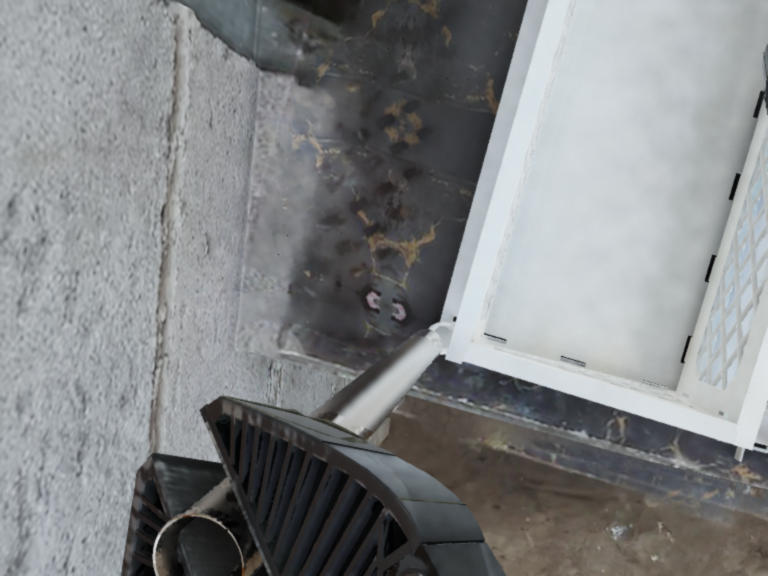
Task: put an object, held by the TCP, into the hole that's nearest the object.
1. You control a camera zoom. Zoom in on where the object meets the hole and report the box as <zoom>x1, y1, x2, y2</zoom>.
<zoom>380, 290, 480, 390</zoom>
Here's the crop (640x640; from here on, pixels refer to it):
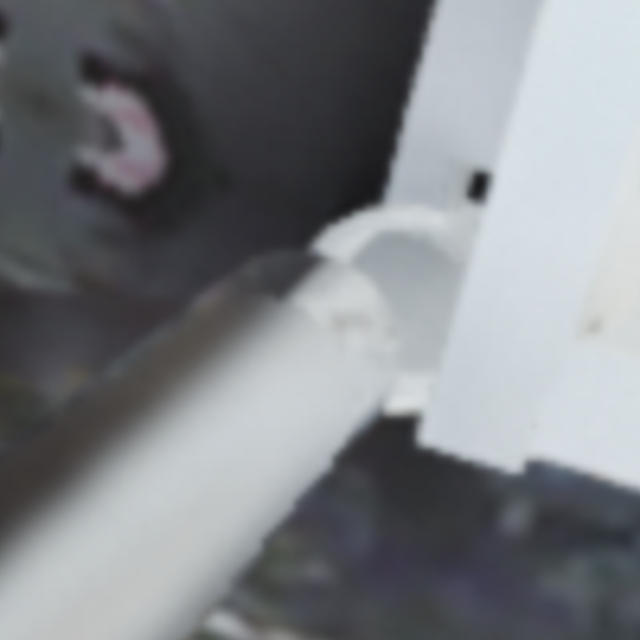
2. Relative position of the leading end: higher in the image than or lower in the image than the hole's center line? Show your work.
Leading end at (297, 351), hole at (392, 310)
Gap along the axis ≈ 102.1 mm
Pushed straight in, it lands at (419, 291)
Its miss has a component of 19.9 px toward the top of the picture
Scale that way ≈ 10.14 px/mm
Offset = 19.9 / 10.14 = 2.0 mm
Answer: higher
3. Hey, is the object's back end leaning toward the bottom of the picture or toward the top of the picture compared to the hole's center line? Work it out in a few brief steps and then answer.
Leading end at (297, 351)
50 mm back along its center line: (179, 464)
If it were straight, that would be at (205, 397)
The difference has a component of 67.9 px toward the bottom of the picture
At about 15.55 px/mm, that's 67.9 / 15.55 = 4.4 mm
Its back end leans asin(4.4 / 50) = 5° that way, so its leading end points toward the top of the picture
Answer: down
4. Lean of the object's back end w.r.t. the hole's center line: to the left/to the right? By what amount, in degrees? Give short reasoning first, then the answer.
Leading end at (297, 351)
50 mm back along its center line: (179, 464)
If it were straight, that would be at (205, 397)
The difference has a component of 26.7 px to the left
At about 15.37 px/mm, that's 26.7 / 15.37 = 1.7 mm
Its back end leans asin(1.7 / 50) = 2° that way, so its leading end points to the right
Answer: 2° left
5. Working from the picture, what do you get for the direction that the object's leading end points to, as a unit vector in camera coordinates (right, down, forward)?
[0.21, -0.06, 0.98]
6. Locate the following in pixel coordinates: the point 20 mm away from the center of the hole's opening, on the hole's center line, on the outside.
(371, 321)
